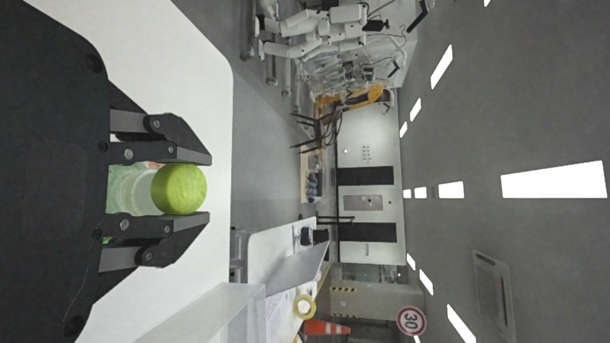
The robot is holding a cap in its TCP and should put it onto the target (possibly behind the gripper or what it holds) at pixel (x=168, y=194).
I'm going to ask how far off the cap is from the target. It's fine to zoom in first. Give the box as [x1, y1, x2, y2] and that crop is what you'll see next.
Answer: [130, 120, 240, 230]
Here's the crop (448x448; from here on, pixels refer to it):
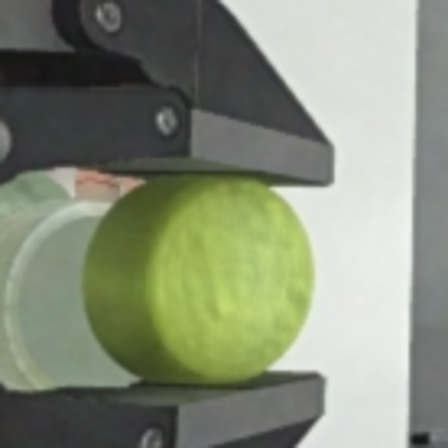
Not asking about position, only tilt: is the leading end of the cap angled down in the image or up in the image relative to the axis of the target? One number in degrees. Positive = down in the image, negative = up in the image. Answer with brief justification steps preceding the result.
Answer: Leading end at (182, 278)
10 mm back along its center line: (233, 278)
If it were straight, that would be at (242, 277)
The difference has a component of 1.2 px down in the image
At about 6.95 px/mm, that's 1.2 / 6.95 = 0.2 mm
Its rear end leans asin(0.2 / 10) = 1° that way, so its leading end points up in the image
Answer: -1
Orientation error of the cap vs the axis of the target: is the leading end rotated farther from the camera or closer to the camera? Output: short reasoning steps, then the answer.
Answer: If it were straight, the cap would be seen about 49° from end-on
It's seen about 39° from end-on
Its rear end leans 49 - 39 = 10° closer to the camera, so its leading end points farther from the camera
Answer: Farther
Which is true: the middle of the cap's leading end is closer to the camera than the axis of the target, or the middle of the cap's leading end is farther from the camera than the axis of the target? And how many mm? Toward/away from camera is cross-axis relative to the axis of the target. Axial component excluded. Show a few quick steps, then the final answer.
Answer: Leading end at (182, 278), target at (155, 302)
Gap along the axis ≈ 2.8 mm
Pushed straight on, it lands at (166, 279)
Its miss has a component of 10.8 px farther from the camera
Scale that way ≈ 5.22 px/mm
Offset = 10.8 / 5.22 = 2.1 mm
Answer: Farther, 2.1 mm
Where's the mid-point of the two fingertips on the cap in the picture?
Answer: (248, 278)
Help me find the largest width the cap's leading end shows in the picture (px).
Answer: 211 px
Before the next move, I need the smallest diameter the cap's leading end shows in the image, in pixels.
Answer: 185 px
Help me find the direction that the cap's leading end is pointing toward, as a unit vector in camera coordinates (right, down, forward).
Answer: [-0.92, 0.03, 0.38]
